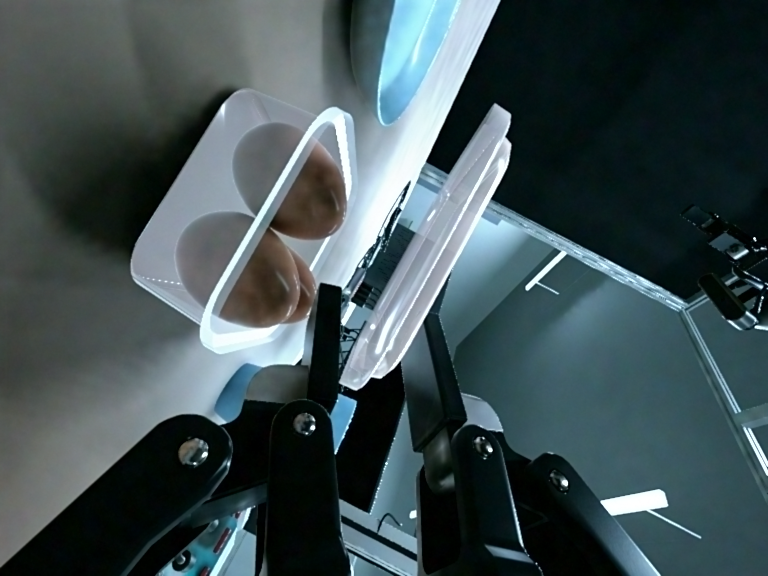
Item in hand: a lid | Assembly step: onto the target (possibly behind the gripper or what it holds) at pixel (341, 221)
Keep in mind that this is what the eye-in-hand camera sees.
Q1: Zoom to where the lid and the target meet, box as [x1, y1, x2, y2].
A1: [160, 30, 560, 430]
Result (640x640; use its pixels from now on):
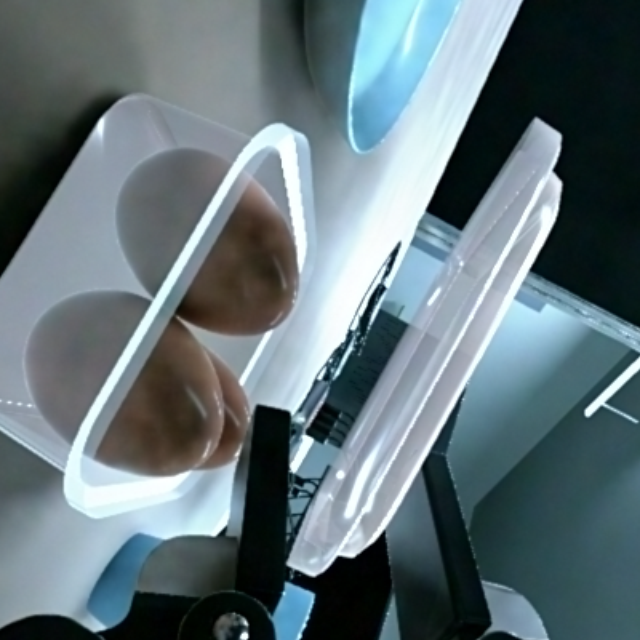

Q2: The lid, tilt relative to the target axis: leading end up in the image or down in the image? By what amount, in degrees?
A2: Up, 1°

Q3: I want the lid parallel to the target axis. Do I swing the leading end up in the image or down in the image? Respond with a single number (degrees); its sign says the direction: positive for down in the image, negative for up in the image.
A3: 1

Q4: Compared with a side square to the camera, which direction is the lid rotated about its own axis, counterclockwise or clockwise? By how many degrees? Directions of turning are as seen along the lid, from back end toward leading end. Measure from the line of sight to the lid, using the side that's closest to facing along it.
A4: Clockwise, 8°

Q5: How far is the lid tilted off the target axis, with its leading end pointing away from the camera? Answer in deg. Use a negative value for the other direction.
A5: -1
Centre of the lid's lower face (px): [393, 361]
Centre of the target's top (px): [290, 306]
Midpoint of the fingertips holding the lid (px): [340, 466]
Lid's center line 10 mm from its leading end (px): [426, 379]
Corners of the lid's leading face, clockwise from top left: [570, 60], [272, 600], [312, 497], [446, 256]
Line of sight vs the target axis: 78°
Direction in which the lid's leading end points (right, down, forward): [-0.87, -0.48, -0.02]
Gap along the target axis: 30.9 mm
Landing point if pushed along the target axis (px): [288, 306]
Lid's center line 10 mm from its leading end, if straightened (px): [426, 378]
